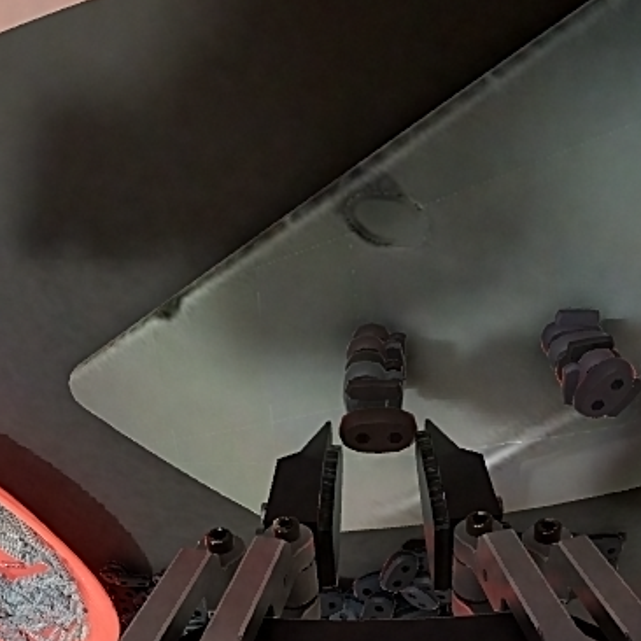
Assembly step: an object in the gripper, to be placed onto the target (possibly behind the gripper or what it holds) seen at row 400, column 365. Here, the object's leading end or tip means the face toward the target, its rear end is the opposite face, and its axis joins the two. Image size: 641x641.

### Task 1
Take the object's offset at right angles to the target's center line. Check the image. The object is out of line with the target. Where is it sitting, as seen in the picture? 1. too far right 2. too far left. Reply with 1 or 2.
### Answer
1
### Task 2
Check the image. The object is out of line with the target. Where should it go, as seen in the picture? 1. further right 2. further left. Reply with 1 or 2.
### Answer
2
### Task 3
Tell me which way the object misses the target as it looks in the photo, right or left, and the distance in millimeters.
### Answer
Right, 3.4 millimeters
